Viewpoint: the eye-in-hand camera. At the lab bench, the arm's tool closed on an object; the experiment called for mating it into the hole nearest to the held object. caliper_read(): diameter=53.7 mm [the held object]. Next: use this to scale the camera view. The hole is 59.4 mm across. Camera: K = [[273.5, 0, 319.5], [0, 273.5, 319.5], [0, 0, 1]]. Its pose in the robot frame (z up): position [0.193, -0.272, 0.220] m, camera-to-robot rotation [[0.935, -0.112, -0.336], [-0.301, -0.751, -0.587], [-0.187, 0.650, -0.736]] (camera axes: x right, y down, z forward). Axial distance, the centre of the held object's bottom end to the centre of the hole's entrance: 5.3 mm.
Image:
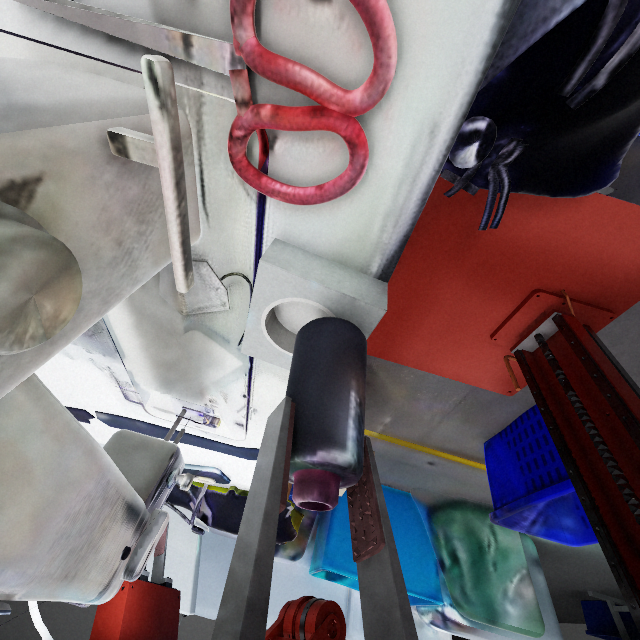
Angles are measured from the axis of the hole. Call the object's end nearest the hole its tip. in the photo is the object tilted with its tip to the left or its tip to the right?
left

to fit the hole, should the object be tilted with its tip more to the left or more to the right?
right

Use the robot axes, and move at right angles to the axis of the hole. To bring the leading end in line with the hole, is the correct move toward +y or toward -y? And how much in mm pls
+y, 8.2 mm

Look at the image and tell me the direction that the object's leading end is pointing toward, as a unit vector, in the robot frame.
[-0.08, 0.04, -1.00]

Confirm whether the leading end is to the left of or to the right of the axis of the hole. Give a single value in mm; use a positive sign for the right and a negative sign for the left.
+24.3

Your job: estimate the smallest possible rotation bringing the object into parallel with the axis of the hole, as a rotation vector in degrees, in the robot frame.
[-2, -5, 0]

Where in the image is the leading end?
[331, 341]

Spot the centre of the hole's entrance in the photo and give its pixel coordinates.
[301, 331]

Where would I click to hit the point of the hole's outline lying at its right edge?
[337, 341]

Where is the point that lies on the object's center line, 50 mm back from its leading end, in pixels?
[325, 399]

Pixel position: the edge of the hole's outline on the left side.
[264, 321]

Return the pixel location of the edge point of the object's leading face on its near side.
[339, 316]

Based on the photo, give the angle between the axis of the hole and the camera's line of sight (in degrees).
46.1 deg

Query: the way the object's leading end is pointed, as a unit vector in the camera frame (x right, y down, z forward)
[0.10, -0.67, 0.74]

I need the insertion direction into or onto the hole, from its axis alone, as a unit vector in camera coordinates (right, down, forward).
[0.19, -0.65, 0.74]

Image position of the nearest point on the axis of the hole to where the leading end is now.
[299, 336]

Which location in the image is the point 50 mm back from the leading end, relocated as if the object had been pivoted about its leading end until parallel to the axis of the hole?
[318, 397]

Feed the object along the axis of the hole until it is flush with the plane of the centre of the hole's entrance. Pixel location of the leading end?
[332, 336]
